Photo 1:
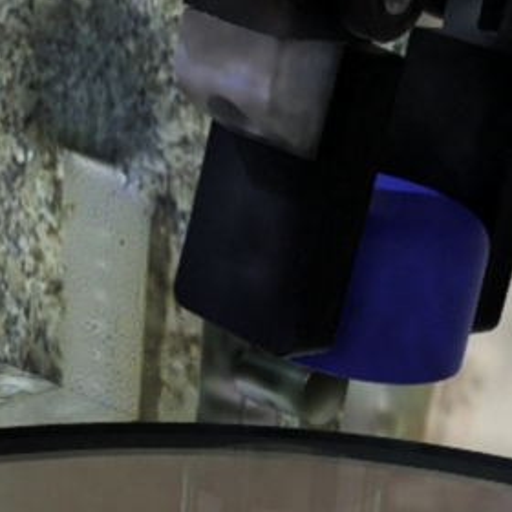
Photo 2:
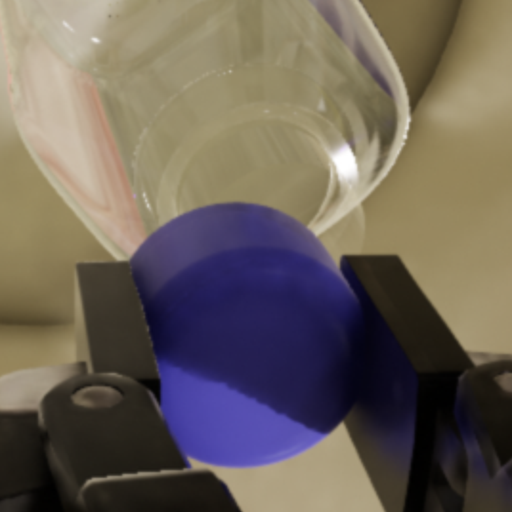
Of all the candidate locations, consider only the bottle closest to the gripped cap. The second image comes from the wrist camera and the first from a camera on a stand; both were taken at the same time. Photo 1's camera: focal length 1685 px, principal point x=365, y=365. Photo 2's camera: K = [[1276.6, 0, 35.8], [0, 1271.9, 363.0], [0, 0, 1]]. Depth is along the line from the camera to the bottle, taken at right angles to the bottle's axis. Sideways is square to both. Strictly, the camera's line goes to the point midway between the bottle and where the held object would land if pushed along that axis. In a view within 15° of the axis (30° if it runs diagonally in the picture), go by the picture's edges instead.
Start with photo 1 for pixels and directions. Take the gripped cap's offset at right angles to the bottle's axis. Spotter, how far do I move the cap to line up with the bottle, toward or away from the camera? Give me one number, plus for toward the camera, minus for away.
+9.5 mm
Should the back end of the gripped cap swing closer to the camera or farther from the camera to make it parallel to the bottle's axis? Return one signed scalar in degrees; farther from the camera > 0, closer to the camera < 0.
4
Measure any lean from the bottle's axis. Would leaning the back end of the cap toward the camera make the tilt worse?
Yes
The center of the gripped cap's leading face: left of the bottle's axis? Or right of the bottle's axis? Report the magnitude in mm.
6.6 mm right
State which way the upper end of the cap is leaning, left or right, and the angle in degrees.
Right, 8 degrees
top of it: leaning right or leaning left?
right
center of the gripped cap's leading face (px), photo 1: x=345, y=339
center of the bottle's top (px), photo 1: x=282, y=475
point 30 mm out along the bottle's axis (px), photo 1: x=301, y=247
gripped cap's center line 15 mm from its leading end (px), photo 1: x=371, y=231
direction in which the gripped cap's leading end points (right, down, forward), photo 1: [-0.22, 0.92, 0.32]
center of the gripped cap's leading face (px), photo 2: x=225, y=309
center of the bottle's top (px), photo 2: x=280, y=241
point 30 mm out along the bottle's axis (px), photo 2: x=337, y=352
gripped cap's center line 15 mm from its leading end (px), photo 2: x=246, y=356
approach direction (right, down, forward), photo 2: [-0.09, -0.56, 0.83]
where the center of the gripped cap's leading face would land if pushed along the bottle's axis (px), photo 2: x=202, y=252
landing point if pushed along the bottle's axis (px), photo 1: x=335, y=455
